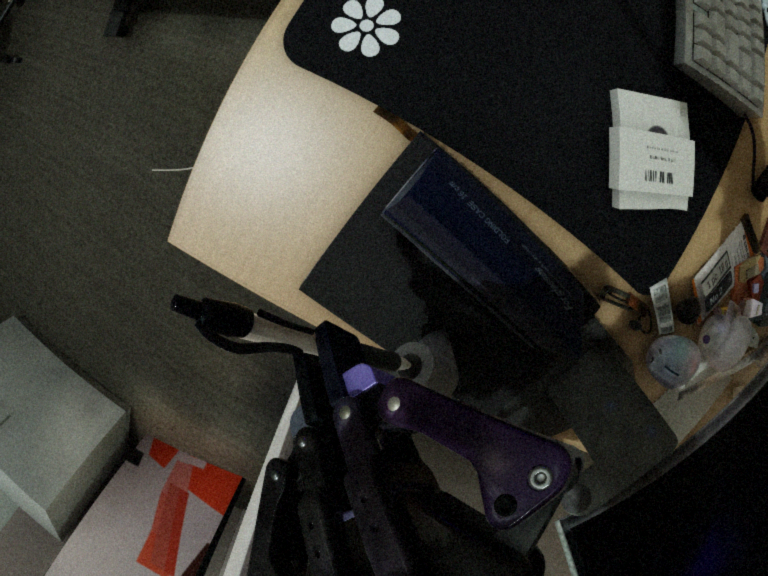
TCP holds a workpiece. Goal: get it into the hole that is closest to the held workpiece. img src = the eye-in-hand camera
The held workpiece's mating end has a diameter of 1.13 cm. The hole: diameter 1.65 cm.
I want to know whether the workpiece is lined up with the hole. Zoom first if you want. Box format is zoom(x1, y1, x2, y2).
zoom(350, 300, 450, 400)
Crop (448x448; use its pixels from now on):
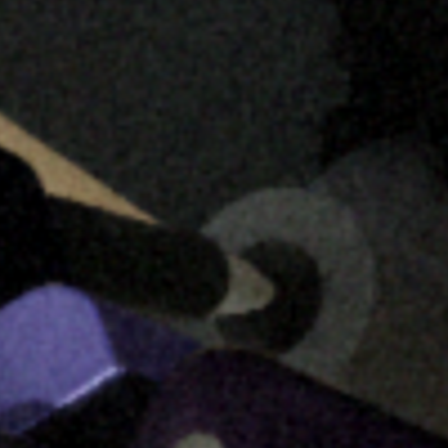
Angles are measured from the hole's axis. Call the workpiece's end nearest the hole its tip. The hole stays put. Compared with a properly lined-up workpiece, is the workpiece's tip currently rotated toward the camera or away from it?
The tip is rotated 4° away from the camera.
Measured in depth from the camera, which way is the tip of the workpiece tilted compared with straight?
Away from the camera
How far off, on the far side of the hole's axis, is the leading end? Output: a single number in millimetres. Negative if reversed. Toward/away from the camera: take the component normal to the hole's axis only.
-0.4
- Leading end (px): [262, 293]
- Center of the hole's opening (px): [267, 298]
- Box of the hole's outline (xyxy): [214, 239, 322, 359]
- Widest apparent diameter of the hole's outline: 124 px
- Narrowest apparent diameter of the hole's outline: 103 px
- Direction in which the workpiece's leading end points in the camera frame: [0.54, 0.29, 0.79]
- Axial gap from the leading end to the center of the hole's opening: 2.3 mm
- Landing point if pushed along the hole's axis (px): [270, 297]
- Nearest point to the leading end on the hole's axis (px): [258, 295]
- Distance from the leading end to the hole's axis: 0.5 mm
